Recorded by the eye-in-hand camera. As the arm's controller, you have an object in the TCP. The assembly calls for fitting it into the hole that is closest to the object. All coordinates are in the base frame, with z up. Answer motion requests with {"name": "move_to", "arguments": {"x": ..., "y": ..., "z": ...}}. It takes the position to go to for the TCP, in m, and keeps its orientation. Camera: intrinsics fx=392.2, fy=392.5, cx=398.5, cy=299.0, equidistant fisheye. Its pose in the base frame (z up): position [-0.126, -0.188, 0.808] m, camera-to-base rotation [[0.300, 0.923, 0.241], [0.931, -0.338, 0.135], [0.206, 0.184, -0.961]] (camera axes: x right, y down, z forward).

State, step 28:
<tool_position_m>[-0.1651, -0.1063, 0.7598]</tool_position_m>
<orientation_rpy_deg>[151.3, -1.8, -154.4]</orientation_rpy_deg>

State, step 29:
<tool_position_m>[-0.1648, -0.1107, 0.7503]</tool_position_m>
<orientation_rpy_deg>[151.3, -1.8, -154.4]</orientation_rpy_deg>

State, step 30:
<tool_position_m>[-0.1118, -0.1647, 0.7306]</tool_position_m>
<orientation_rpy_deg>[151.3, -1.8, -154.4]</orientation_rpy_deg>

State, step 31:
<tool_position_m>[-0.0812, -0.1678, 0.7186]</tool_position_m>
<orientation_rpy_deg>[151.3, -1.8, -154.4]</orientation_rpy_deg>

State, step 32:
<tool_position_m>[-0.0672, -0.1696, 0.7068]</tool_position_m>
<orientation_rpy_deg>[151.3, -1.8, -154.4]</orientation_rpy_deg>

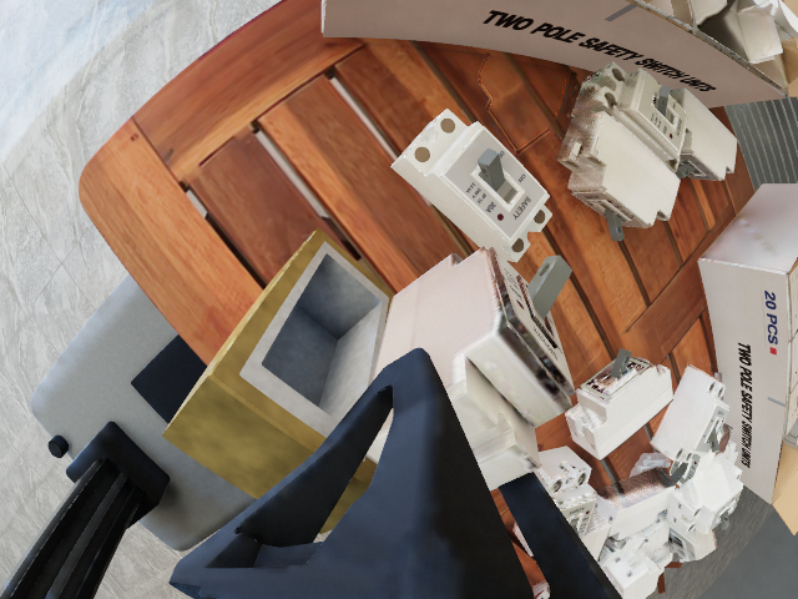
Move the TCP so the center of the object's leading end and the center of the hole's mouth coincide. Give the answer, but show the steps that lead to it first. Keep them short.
Now at [-0.0672, -0.1696, 0.7068]
Move by [-0.0241, -0.0173, -0.0206]
x: -0.0672 - 0.0241 = -0.0913
y: -0.1696 - 0.0173 = -0.1869
z: 0.7068 - 0.0206 = 0.6862
So: {"name": "move_to", "arguments": {"x": -0.0913, "y": -0.1869, "z": 0.6862}}

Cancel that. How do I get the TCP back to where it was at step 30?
{"name": "move_to", "arguments": {"x": -0.1118, "y": -0.1647, "z": 0.7306}}
